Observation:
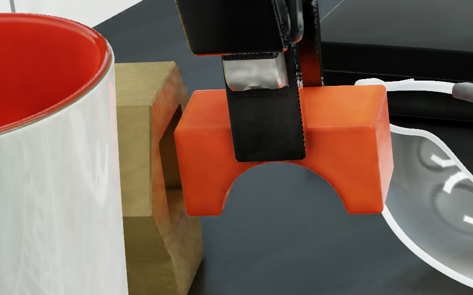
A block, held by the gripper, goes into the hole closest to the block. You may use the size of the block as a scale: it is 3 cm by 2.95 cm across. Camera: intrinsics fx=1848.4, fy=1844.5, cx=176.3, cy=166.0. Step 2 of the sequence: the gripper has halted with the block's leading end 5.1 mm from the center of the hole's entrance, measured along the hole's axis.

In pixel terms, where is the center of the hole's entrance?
(176, 166)
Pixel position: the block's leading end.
(189, 152)
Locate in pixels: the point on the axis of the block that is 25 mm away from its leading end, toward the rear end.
(268, 151)
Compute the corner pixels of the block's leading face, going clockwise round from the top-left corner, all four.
(192, 88), (205, 172), (185, 217), (172, 131)
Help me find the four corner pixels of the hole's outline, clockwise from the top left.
(180, 101), (192, 188), (171, 232), (158, 143)
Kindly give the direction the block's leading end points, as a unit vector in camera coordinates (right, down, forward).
[-0.97, 0.02, 0.25]
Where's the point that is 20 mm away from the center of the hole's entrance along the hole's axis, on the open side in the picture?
(238, 165)
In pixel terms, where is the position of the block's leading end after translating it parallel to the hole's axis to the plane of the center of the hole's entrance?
(173, 153)
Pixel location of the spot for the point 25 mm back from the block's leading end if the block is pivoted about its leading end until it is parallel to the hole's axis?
(267, 151)
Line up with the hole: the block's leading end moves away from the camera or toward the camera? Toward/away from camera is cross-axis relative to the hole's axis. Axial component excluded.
Away
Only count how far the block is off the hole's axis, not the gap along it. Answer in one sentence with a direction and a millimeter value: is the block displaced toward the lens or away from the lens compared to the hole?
It is displaced 3.0 mm toward the lens.
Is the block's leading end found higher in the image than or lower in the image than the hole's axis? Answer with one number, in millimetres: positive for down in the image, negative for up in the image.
-4.2
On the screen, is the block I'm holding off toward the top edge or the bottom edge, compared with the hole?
top
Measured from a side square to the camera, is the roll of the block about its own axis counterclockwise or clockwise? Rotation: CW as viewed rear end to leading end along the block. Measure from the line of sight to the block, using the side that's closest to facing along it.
Counterclockwise
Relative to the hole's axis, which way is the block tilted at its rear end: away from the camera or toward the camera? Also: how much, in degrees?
0°
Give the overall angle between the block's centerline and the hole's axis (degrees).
0
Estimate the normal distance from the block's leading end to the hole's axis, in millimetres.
5.2
